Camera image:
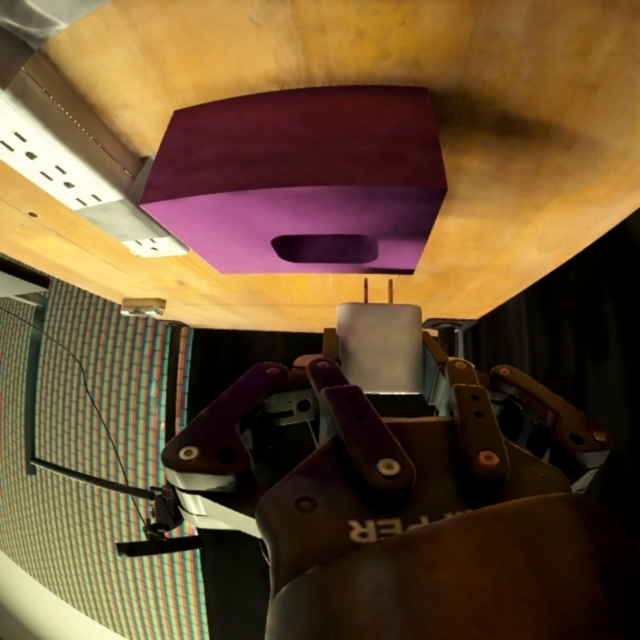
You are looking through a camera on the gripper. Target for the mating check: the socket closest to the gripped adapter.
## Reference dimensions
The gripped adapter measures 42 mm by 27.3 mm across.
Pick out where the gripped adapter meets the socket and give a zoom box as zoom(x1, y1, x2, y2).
zoom(210, 170, 500, 460)
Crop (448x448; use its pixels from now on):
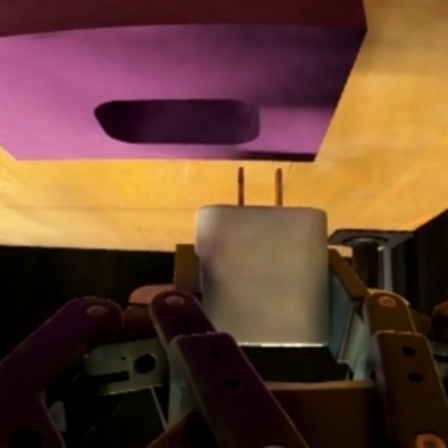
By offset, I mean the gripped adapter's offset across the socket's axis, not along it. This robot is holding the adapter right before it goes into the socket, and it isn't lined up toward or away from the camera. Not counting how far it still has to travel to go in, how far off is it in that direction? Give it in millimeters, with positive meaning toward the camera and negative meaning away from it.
-30 mm
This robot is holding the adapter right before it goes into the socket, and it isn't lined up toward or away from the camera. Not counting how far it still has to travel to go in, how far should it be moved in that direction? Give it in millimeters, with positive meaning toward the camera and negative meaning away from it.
+30 mm
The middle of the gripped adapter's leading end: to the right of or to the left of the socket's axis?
right
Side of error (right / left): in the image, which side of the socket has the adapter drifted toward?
Right
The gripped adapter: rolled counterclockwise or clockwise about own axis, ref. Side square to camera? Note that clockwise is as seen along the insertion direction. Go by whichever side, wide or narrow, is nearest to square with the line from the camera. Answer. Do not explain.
clockwise
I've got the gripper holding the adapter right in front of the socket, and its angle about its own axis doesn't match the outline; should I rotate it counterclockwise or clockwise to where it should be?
Rotate it 5° counterclockwise.
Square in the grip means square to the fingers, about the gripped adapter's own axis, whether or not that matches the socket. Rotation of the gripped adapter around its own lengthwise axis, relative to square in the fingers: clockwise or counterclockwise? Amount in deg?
3 deg counterclockwise
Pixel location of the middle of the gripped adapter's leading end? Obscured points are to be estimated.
[259, 168]
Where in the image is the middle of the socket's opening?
[178, 124]
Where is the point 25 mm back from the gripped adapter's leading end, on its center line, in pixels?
[260, 242]
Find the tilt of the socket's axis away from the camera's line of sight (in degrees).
66
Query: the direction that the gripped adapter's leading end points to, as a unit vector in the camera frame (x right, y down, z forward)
[0.04, -0.98, 0.20]
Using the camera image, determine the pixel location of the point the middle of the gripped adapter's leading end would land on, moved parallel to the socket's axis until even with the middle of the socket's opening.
[259, 162]
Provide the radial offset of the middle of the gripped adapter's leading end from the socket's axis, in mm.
39
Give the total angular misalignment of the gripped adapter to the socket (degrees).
1
